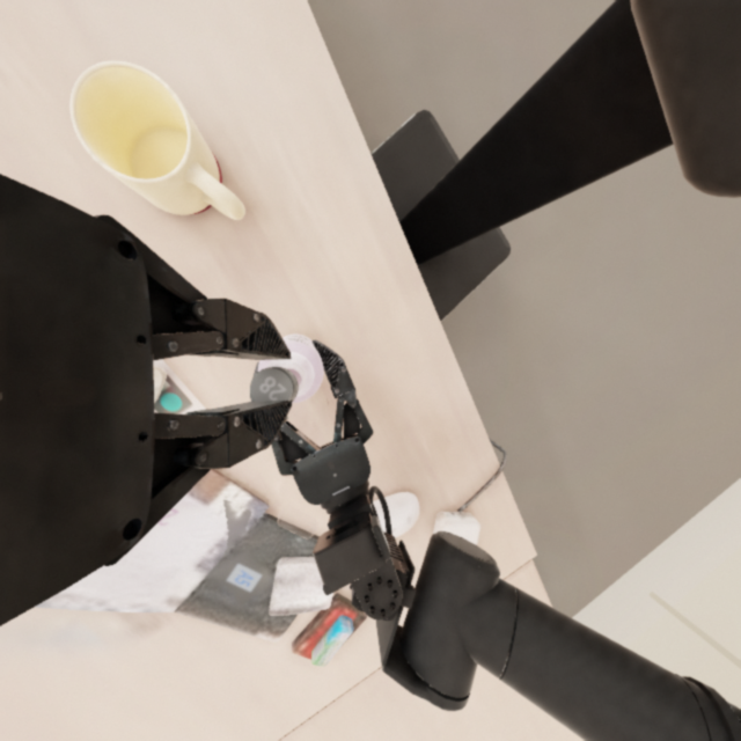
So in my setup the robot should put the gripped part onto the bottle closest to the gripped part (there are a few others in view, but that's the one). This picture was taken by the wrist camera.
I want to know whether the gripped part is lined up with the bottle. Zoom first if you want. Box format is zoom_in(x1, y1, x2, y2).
zoom_in(220, 320, 340, 440)
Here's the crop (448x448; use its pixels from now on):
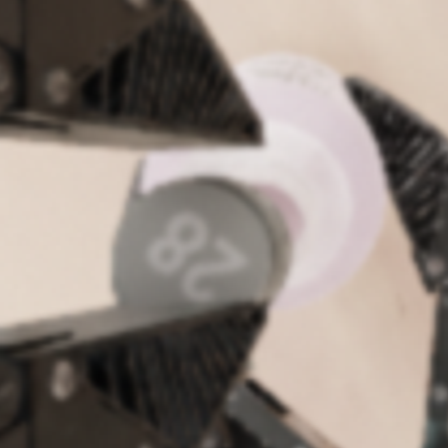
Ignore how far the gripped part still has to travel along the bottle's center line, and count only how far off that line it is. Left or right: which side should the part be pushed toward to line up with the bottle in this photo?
right
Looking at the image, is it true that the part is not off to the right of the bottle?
Yes
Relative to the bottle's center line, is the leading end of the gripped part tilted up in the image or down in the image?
down
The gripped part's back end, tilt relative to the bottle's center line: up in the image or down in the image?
up
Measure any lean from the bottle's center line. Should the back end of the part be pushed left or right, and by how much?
Right, 7°
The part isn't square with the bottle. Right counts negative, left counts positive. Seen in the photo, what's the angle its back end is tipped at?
7°
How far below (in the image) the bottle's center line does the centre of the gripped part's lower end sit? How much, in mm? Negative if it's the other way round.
-1
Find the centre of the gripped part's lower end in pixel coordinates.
(214, 252)
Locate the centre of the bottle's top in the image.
(256, 230)
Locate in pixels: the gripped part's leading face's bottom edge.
(216, 329)
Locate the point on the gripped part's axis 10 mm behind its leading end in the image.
(202, 255)
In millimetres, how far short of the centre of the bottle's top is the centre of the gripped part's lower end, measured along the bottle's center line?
Hard to tell when looking along the axis: about 15 to 39 mm. A side view would settle it.
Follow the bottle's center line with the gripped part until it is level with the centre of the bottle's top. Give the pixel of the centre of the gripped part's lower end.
(225, 226)
